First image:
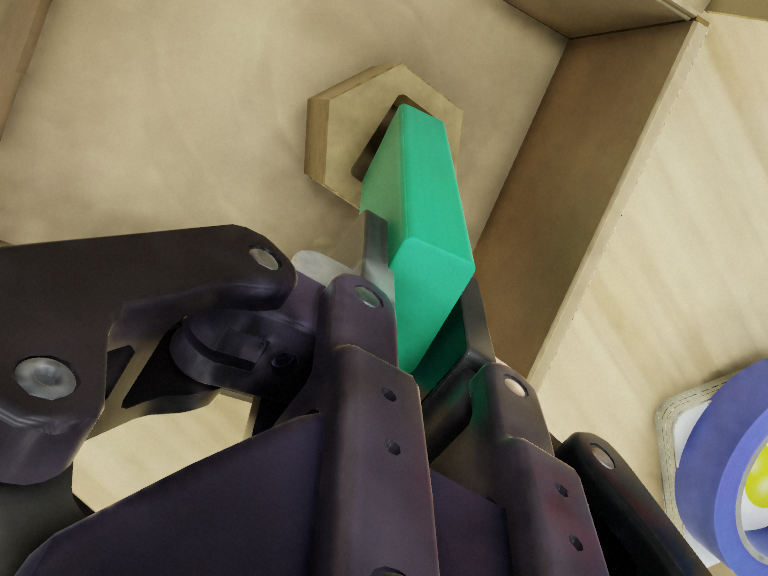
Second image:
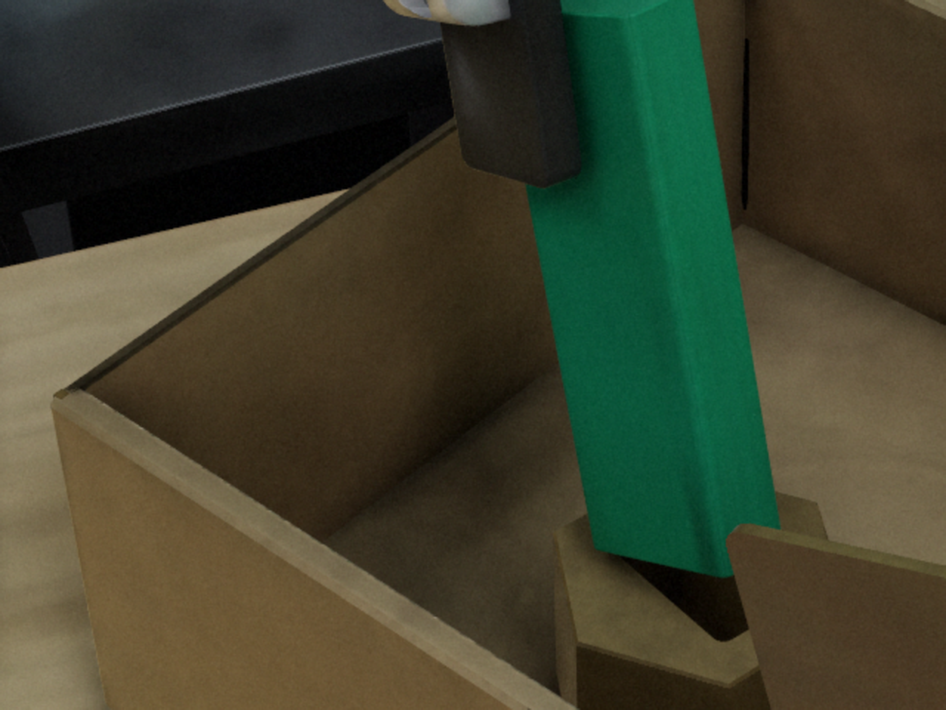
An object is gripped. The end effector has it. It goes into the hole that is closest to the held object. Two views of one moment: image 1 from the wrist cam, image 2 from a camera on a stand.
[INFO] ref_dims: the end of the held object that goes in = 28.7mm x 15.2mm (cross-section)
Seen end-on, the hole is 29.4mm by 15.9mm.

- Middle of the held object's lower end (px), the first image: (402, 154)
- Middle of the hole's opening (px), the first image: (394, 147)
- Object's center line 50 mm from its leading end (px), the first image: (405, 223)
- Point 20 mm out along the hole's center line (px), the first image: (415, 152)
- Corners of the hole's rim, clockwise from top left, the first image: (400, 91), (440, 121), (389, 201), (348, 173)
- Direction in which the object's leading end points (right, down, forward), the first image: [0.01, -0.50, 0.87]
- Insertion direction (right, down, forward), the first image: [-0.28, -0.25, 0.93]
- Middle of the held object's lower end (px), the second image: (687, 544)
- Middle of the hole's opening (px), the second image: (699, 570)
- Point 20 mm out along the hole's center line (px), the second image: (701, 478)
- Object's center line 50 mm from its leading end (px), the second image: (634, 249)
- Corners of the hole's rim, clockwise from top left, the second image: (602, 541), (678, 498), (798, 599), (721, 645)
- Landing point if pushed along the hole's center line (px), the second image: (687, 570)
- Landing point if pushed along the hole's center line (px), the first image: (397, 153)
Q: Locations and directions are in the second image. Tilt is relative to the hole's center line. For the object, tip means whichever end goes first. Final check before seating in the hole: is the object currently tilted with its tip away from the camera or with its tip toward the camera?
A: It is tilted with its tip 20° toward the camera.
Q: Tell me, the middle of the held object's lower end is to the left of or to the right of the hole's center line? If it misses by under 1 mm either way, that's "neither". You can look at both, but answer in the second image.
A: Left
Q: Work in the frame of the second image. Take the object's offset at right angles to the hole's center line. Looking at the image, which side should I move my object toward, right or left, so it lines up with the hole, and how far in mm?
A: Right, 2 mm
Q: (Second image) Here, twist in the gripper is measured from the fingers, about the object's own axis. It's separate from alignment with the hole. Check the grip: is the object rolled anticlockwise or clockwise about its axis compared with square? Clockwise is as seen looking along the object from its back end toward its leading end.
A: Anticlockwise
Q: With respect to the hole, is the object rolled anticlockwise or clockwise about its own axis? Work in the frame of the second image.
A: Anticlockwise
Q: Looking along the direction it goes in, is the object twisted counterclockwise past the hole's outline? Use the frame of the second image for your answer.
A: Yes.
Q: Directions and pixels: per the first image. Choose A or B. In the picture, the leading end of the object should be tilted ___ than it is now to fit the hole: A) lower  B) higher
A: A
